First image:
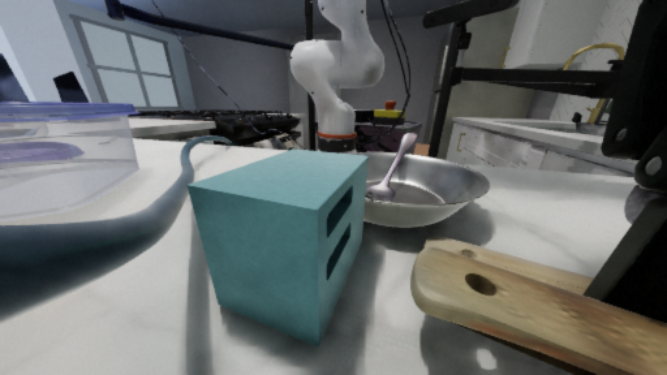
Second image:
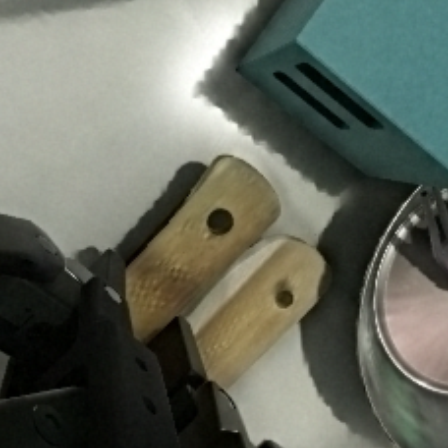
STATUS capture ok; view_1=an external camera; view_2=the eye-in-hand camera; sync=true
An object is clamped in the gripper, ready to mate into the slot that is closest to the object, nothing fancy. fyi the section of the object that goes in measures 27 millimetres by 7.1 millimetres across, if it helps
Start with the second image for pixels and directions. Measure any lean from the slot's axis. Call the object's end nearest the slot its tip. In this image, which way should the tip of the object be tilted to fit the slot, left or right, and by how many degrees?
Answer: Left, 8 degrees
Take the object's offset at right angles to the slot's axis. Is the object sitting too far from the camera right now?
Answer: Yes
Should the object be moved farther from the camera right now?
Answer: No
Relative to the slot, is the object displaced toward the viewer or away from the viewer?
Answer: Away from the viewer
